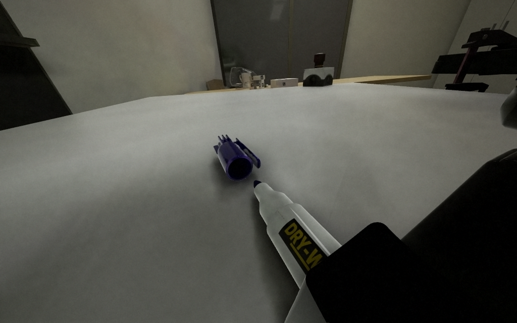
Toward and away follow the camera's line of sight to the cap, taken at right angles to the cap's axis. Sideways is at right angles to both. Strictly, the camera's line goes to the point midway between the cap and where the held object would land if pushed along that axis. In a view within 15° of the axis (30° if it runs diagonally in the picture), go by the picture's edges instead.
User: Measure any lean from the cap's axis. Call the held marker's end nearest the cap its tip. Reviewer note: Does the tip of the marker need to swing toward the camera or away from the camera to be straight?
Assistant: The tip needs to swing 4° toward the camera.
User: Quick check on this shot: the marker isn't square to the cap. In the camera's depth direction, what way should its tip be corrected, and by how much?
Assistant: Toward the camera, 4°
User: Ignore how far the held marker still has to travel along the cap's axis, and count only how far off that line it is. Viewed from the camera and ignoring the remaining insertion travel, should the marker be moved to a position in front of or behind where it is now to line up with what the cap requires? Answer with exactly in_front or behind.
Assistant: in_front
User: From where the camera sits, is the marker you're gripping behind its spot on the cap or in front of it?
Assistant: Behind
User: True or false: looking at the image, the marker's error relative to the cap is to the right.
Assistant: True
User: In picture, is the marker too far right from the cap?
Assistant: Yes
